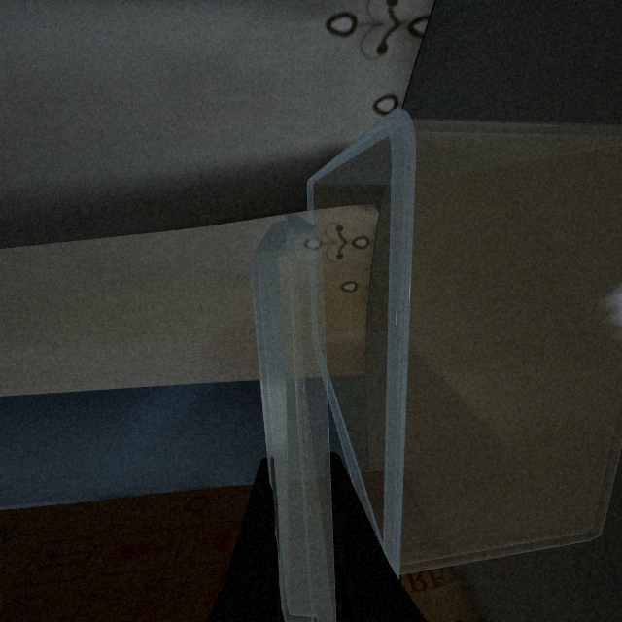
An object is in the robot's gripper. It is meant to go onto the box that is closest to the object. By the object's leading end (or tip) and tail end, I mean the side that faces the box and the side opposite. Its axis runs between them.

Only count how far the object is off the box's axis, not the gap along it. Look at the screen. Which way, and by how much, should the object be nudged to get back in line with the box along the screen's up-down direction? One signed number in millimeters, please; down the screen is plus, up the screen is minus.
-19.0 mm
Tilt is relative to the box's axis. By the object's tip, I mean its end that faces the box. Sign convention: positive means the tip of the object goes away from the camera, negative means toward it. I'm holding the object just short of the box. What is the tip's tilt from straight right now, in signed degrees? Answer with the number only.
-2
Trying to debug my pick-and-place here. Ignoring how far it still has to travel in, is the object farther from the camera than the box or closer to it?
Farther
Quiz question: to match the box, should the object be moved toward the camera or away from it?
Toward it
